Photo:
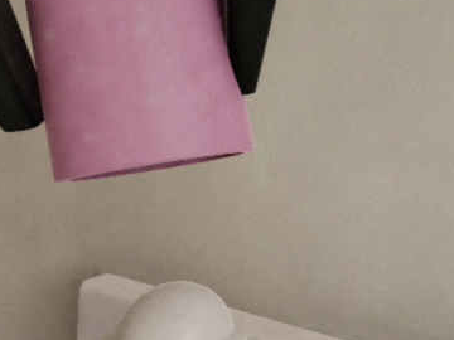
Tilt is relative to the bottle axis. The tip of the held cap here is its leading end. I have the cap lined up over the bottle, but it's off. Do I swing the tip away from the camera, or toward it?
Away from the camera.
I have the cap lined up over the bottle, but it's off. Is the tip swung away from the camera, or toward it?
Toward the camera.
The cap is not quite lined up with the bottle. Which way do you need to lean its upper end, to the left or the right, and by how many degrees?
To the right, 10°
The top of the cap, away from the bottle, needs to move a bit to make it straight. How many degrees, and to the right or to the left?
10° to the right
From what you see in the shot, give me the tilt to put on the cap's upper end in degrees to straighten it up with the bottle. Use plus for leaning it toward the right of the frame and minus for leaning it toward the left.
10°
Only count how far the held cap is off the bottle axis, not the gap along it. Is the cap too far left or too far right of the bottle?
left
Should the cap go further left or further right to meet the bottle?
right
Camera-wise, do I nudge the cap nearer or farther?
farther
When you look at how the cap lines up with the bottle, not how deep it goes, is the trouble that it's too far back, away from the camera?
No
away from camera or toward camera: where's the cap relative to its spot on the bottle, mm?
toward camera, 6 mm
